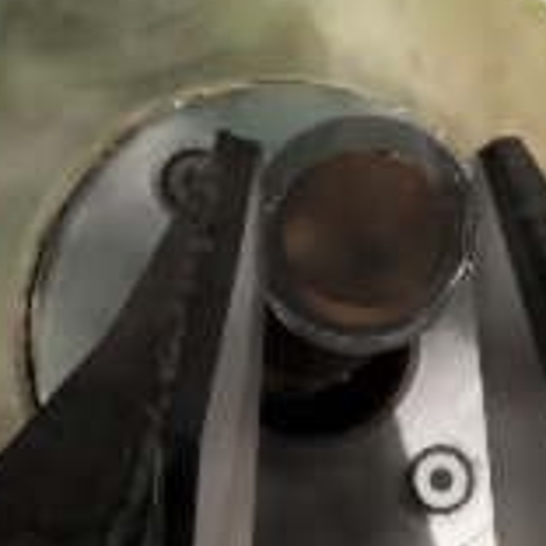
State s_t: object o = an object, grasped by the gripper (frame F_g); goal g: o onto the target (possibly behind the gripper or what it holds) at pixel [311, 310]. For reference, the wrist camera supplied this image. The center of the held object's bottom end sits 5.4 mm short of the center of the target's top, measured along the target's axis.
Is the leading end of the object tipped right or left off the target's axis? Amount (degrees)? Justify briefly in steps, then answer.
Leading end at (359,252)
10 mm back along its center line: (362,235)
If it were straight, that would be at (387,230)
The difference has a component of 24.2 px left
At about 8.63 px/mm, that's 24.2 / 8.63 = 2.8 mm
Its back end leans asin(2.8 / 10) = 16° that way, so its leading end points right
Answer: 16° right

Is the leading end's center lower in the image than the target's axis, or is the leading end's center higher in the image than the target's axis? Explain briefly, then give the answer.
Leading end at (359,252), target at (311,310)
Gap along the axis ≈ 5.4 mm
Pushed straight on, it lands at (346,263)
Its miss has a component of 50.1 px toward the top of the picture
Scale that way ≈ 7.91 px/mm
Offset = 50.1 / 7.91 = 6.3 mm
Answer: Higher

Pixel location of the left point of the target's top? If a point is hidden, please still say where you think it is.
(236,305)

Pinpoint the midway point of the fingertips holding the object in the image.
(363,132)

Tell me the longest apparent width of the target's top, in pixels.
152

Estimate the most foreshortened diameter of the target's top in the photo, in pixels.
142

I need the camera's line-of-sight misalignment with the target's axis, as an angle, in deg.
19
